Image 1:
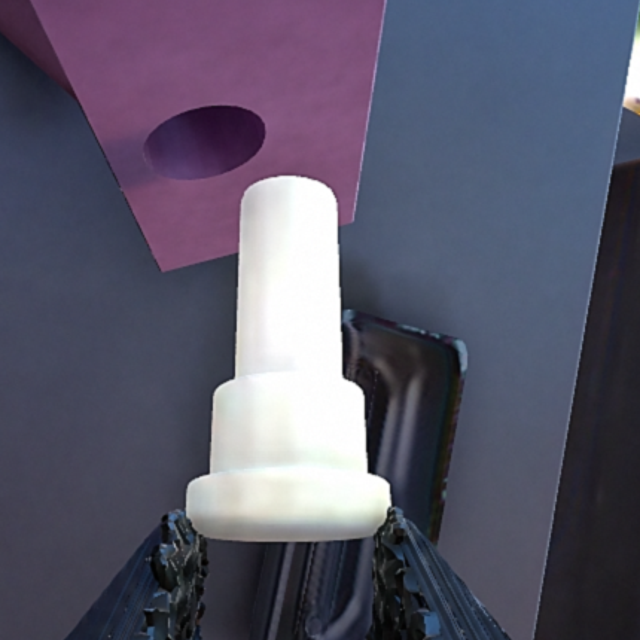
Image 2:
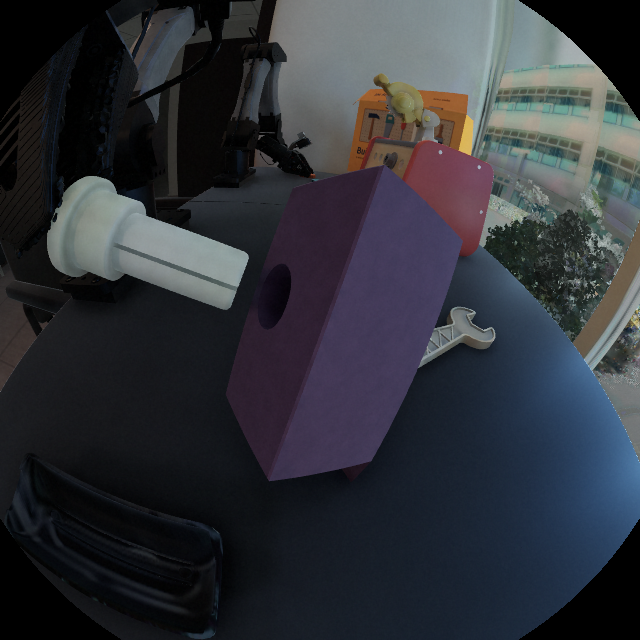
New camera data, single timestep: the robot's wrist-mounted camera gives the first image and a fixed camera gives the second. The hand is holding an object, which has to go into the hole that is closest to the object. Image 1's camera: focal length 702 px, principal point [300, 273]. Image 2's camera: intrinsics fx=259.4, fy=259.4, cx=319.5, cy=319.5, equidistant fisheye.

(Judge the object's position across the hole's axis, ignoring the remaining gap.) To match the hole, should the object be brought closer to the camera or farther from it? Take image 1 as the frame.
Farther

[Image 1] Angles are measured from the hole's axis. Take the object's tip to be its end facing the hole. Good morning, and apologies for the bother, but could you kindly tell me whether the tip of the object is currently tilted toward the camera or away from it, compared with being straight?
Away

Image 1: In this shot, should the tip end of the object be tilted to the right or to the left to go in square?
It should be tilted to the left.

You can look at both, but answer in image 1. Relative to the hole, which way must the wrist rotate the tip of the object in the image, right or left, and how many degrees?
Left, 15 degrees

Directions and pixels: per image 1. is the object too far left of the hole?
no

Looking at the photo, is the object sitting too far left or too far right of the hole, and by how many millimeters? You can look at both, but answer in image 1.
Too far right, 10.6 mm
